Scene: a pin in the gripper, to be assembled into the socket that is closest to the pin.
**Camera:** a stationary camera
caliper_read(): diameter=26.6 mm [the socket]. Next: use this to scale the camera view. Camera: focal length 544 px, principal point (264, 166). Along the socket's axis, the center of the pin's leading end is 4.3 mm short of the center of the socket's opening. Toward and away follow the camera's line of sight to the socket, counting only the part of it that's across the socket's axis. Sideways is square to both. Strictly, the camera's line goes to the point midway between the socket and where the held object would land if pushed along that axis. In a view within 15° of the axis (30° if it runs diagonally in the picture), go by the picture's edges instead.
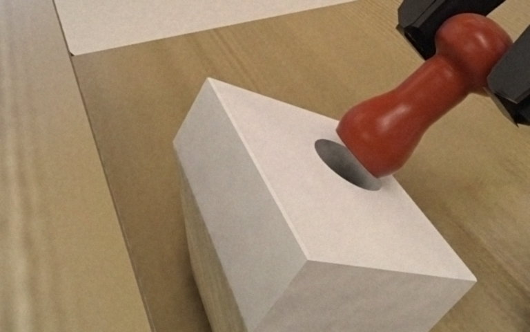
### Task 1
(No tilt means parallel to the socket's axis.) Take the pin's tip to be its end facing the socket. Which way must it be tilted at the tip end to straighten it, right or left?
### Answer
right
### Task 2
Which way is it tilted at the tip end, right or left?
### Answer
left
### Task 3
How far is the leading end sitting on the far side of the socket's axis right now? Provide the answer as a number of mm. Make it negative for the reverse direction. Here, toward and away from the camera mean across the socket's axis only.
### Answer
0
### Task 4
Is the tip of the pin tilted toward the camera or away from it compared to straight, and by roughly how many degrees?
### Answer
Toward the camera, 14°
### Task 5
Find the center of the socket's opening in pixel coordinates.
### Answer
(348, 164)
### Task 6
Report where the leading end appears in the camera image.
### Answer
(355, 154)
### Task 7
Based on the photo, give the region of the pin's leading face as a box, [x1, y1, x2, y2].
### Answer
[333, 128, 378, 180]
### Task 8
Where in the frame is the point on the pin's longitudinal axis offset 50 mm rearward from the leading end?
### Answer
(480, 50)
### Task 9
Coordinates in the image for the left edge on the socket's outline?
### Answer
(315, 140)
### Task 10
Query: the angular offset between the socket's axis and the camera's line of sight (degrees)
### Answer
70°
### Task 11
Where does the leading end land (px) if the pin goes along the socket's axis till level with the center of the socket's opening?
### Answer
(348, 164)
